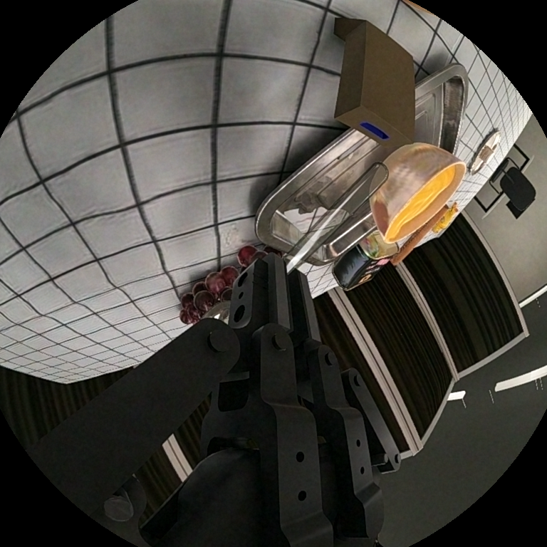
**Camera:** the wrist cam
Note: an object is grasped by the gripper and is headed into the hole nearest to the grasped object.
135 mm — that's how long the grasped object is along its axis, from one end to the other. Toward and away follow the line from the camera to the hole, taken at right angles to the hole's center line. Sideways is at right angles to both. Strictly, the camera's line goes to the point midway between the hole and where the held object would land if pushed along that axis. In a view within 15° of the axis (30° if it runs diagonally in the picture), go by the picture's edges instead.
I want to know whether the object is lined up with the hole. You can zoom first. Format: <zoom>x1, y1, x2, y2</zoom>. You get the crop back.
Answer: <zoom>270, 80, 460, 270</zoom>
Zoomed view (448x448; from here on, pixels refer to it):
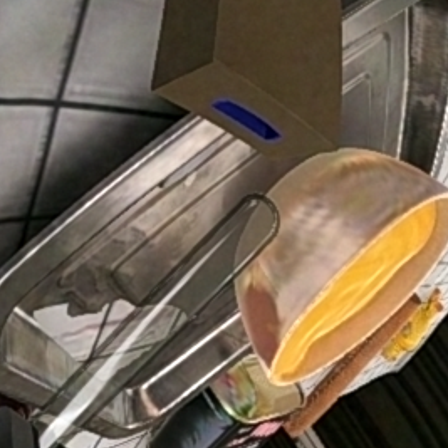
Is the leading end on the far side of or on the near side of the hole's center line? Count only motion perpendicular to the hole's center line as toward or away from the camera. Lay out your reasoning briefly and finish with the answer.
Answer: Leading end at (274, 203), hole at (249, 120)
Gap along the axis ≈ 13.1 mm
Pushed straight in, it lands at (282, 140)
Its miss has a component of 12.1 px to the far side
Scale that way ≈ 2.47 px/mm
Offset = 12.1 / 2.47 = 4.9 mm
Final answer: far side
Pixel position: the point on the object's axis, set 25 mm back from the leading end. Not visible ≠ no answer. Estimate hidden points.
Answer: (180, 298)
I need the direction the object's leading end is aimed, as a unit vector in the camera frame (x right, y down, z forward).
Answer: [0.64, -0.65, -0.40]
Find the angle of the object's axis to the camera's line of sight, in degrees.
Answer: 71
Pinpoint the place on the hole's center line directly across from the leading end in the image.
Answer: (240, 185)
